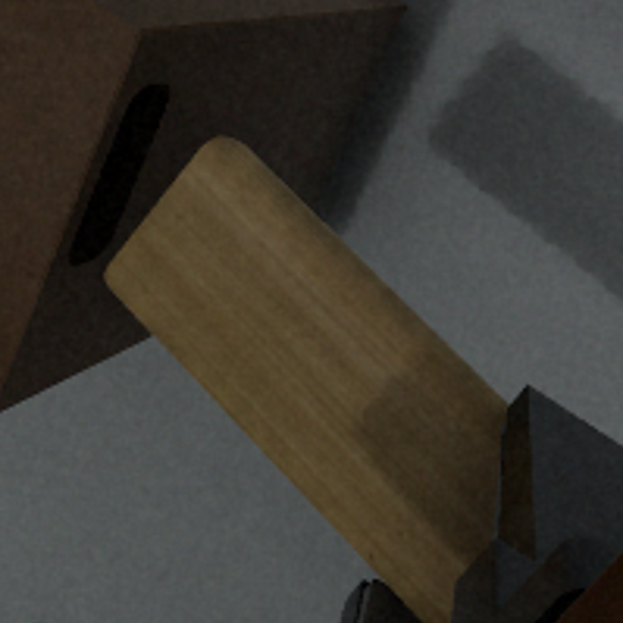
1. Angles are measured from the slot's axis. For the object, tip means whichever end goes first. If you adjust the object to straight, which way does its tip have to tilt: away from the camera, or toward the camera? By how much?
Toward the camera, 5 degrees
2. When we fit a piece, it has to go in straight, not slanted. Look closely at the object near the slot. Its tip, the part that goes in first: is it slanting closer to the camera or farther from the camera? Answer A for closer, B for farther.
B
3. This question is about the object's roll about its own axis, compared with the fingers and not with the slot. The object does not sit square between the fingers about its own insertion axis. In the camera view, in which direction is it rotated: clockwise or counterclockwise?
Clockwise
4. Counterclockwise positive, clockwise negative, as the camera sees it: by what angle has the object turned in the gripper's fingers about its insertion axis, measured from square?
-10°
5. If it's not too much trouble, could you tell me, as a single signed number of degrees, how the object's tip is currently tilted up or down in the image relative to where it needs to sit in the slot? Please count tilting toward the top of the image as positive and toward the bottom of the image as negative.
+13°
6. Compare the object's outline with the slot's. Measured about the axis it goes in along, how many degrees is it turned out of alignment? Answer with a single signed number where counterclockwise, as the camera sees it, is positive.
-10 degrees
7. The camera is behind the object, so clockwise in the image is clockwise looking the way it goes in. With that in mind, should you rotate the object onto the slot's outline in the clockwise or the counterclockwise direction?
Rotate it in the counterclockwise direction.
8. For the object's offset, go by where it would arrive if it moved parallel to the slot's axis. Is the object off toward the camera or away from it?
toward
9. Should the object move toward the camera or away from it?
away
